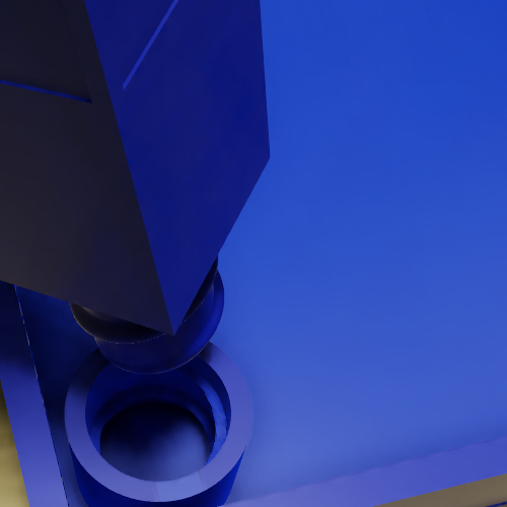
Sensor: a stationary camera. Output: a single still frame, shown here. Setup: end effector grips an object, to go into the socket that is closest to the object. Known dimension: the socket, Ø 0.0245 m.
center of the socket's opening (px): (157, 412)
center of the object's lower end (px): (155, 322)
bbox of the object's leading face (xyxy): [95, 269, 218, 378]
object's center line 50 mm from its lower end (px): (79, 64)
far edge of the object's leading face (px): (159, 269)
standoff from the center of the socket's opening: 10 mm
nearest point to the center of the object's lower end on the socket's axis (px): (159, 388)
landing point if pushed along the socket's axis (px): (154, 350)
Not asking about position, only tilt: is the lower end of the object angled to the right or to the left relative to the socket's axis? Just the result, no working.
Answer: right
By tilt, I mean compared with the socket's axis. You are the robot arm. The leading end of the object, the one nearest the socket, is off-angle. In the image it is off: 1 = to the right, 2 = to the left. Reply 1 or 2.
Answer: 1
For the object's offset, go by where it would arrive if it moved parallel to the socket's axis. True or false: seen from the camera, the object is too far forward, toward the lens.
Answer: False
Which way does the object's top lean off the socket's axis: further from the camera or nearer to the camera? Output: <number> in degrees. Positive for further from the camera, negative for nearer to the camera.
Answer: 6
